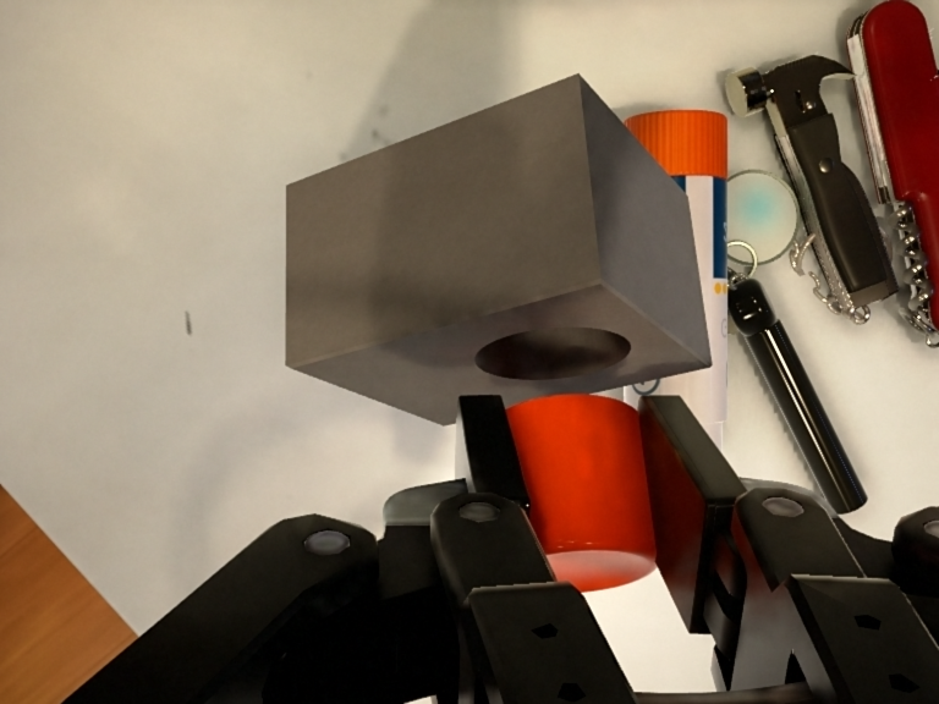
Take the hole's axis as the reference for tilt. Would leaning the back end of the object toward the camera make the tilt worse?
Yes
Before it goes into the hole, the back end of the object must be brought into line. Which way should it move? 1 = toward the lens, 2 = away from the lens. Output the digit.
2
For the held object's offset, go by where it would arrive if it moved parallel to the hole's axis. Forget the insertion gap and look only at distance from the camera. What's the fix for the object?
Move it away from the camera.
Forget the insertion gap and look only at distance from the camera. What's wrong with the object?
Too close to the camera.
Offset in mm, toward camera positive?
4.4 mm
